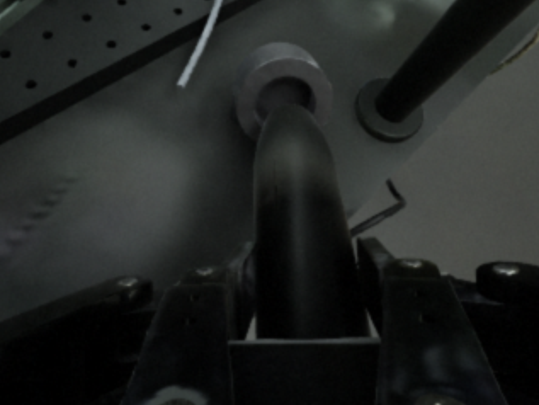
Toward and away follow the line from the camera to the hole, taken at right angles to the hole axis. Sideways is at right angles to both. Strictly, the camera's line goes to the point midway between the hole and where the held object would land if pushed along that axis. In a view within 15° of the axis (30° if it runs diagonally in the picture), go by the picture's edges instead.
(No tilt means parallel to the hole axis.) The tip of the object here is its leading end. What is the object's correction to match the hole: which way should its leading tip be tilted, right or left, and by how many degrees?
Left, 10 degrees
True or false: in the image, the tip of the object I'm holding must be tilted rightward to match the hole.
False
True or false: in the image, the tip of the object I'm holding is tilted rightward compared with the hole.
True
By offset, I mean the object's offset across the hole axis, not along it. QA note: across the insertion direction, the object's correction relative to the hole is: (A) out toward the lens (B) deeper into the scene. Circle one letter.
A
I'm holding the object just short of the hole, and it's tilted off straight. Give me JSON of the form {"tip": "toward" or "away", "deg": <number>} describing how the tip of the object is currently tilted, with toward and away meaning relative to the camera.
{"tip": "toward", "deg": 13}
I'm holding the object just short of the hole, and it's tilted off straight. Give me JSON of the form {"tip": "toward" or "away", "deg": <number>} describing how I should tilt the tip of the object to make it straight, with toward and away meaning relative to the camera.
{"tip": "away", "deg": 13}
